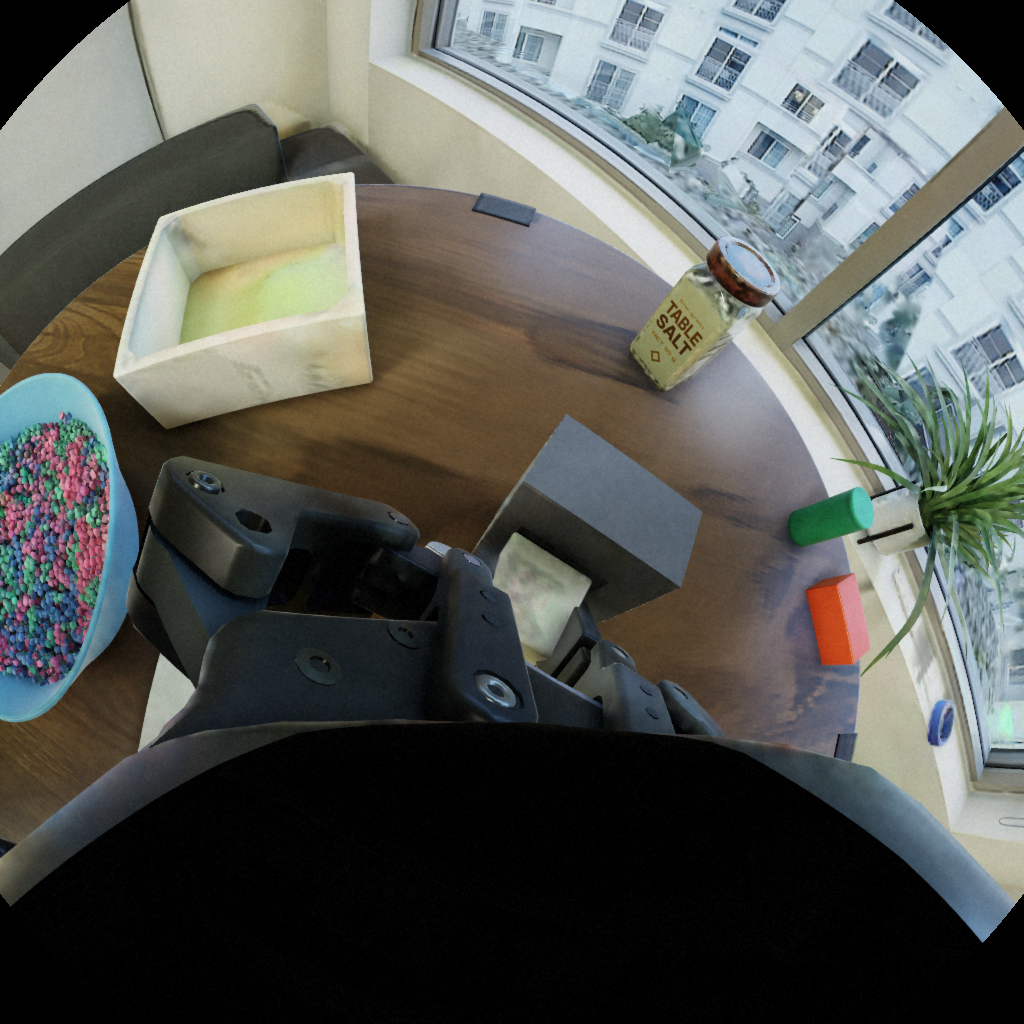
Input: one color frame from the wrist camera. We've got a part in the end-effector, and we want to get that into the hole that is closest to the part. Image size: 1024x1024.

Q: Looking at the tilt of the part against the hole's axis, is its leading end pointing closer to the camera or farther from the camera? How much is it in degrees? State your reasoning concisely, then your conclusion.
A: If it were straight, the part would be seen about 63° from end-on
It's seen about 65° from end-on
Its rear end leans 65 - 63 = 2° farther from the camera, so its leading end points closer to the camera
Answer: 2° closer
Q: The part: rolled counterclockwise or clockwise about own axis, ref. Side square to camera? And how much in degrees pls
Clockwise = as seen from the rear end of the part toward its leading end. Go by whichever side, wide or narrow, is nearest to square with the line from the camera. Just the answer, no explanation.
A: 5° clockwise
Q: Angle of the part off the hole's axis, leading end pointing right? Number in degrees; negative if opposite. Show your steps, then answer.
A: Leading end at (541, 570)
10 mm back along its center line: (527, 593)
If it were straight, that would be at (528, 593)
The difference has a component of 1.0 px left
At about 2.96 px/mm, that's 1.0 / 2.96 = 0.3 mm
Its rear end leans asin(0.3 / 10) = 2° that way, so its leading end points right
Answer: 2
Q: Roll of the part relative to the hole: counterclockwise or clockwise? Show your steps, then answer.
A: Across its leading end, its midline runs from (504, 547) to (577, 592)
Matched to the hole, that would run from (505, 545) to (575, 593)
So it's rolled about 5° counterclockwise
Answer: counterclockwise
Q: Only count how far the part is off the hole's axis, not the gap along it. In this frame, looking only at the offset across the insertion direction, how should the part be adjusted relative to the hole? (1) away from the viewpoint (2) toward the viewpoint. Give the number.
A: 1
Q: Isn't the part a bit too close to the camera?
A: Yes
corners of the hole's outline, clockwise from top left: (521, 525), (609, 583), (564, 607), (491, 560)
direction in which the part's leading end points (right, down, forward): [0.49, -0.72, 0.49]
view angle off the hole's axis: 63°
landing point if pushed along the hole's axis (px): (544, 563)
